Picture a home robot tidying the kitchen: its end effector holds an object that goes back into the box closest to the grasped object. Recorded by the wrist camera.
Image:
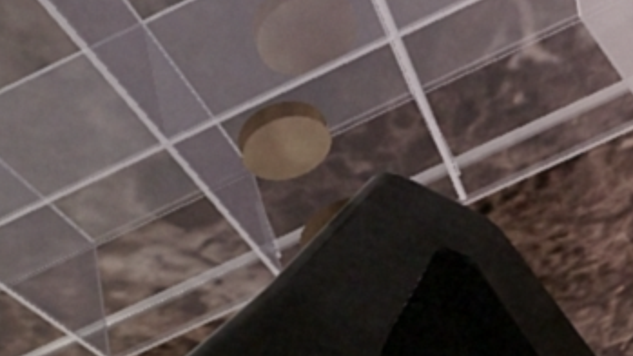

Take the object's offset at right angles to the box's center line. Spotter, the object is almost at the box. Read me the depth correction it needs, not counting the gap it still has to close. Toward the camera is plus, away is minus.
+6.0 mm
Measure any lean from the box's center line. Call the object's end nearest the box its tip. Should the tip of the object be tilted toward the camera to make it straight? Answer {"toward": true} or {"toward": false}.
{"toward": true}
